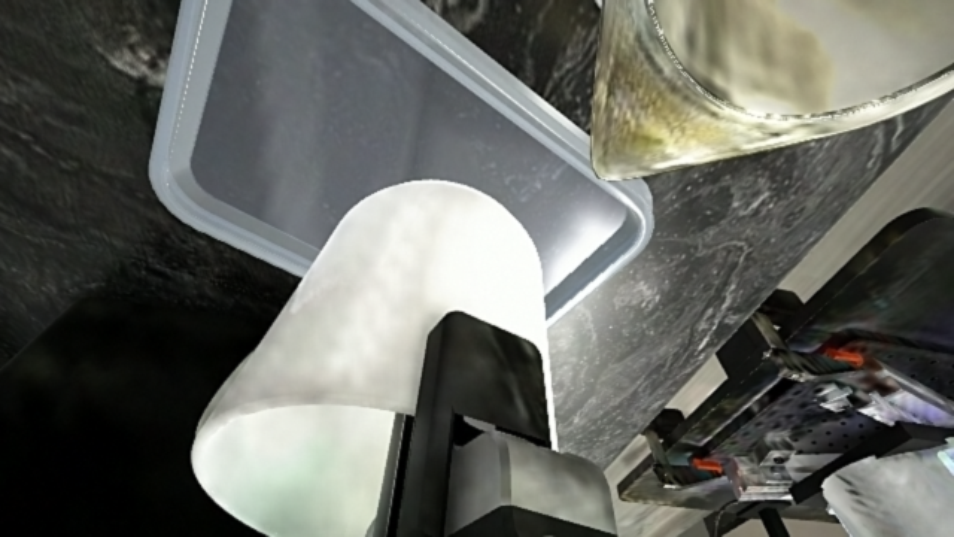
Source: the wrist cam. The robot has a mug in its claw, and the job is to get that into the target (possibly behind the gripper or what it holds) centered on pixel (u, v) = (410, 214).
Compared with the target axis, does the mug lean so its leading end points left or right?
Right

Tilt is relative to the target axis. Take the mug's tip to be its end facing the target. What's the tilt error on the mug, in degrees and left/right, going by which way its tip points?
4° right

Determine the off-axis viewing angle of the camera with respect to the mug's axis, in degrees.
38°

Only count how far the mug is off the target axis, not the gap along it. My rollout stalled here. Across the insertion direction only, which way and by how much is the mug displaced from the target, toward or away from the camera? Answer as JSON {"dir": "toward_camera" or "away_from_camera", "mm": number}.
{"dir": "toward_camera", "mm": 9.8}

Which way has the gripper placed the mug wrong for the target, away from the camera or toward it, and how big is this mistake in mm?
Toward the camera, 9.8 mm.

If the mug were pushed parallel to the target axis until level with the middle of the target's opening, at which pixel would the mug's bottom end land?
(446, 203)

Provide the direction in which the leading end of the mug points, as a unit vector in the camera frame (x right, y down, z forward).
[0.07, -0.61, 0.79]

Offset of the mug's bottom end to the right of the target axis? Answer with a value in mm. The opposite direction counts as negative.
15.6

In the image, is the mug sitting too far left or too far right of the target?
Right

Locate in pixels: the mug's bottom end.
(440, 260)
